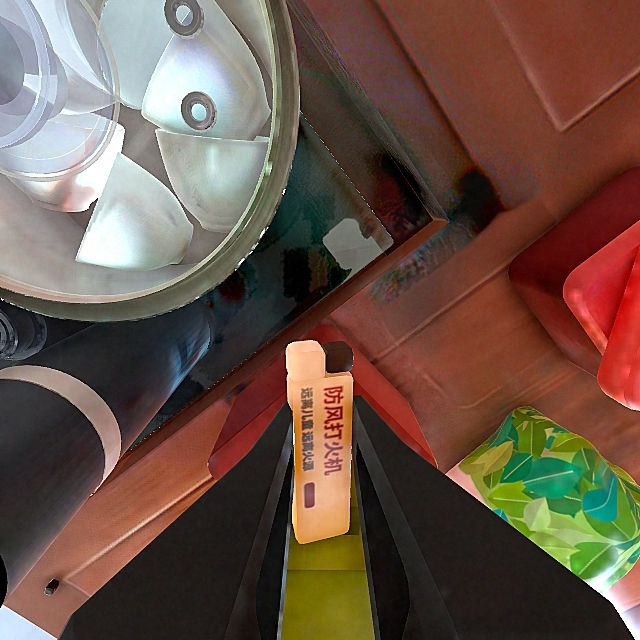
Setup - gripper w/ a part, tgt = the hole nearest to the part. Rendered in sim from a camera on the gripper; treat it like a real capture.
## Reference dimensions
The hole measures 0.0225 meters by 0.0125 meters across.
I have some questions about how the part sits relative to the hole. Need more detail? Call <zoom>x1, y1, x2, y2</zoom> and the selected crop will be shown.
<zoom>130, 320, 410, 600</zoom>
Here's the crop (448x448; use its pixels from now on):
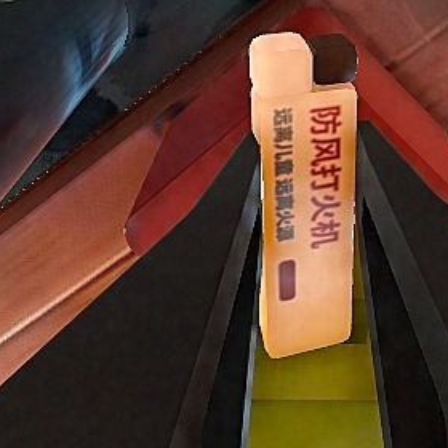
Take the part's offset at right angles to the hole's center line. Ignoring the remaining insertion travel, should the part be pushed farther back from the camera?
Yes.
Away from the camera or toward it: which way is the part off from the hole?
toward
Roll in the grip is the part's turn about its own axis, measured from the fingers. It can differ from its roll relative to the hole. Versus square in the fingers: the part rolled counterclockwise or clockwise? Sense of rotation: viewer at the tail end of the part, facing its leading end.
counterclockwise
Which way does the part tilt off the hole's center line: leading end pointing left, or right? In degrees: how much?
right, 1°
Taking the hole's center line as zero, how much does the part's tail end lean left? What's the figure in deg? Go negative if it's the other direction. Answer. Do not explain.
1
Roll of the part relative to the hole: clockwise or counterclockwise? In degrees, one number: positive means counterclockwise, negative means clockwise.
15
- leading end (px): [305, 334]
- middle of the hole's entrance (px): [327, 320]
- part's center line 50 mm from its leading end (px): [303, 142]
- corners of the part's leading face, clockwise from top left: [260, 326], [337, 308], [351, 343], [269, 364]
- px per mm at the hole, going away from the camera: 3.6
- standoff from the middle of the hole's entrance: 1.2 mm
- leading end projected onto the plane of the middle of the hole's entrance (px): [305, 338]
